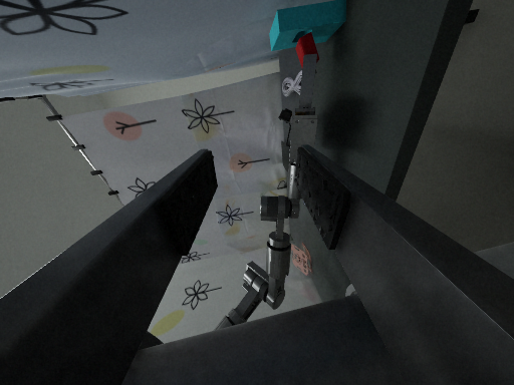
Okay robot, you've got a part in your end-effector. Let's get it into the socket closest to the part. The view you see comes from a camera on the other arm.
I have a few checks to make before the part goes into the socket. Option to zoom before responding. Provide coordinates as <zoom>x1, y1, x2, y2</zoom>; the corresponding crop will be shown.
<zoom>250, 0, 360, 110</zoom>
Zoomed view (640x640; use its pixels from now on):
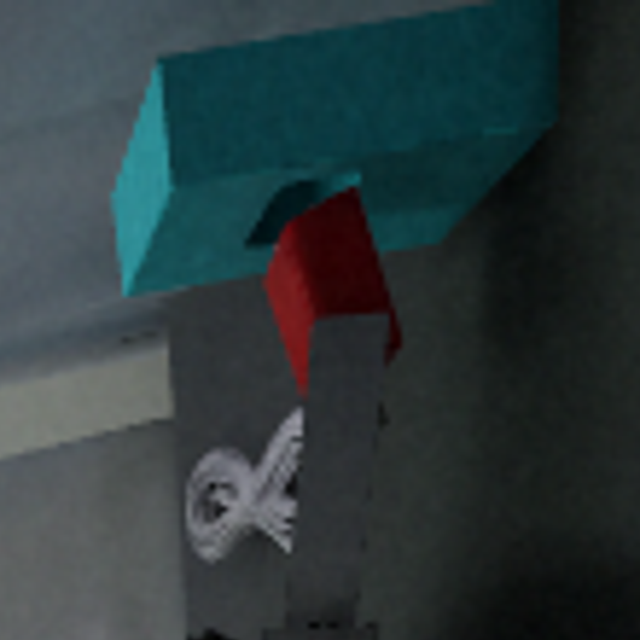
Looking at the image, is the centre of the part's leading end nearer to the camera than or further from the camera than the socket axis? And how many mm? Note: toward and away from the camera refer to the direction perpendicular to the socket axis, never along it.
Hard to tell from this view: somewhere between 7.0 mm nearer and 11.0 mm further. A closer look or another angle would help.
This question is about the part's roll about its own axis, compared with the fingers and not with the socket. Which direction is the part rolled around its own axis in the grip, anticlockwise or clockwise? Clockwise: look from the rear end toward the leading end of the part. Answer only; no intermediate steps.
Clockwise
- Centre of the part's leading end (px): [306, 234]
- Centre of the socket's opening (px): [300, 212]
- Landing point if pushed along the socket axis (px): [305, 209]
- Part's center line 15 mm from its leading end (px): [323, 284]
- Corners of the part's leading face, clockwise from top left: [282, 221], [360, 176], [328, 245], [260, 285]
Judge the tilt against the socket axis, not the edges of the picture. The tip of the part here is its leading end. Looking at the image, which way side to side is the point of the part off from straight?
Left
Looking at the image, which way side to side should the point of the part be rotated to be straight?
Right
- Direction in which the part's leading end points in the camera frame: [-0.43, -0.86, -0.26]
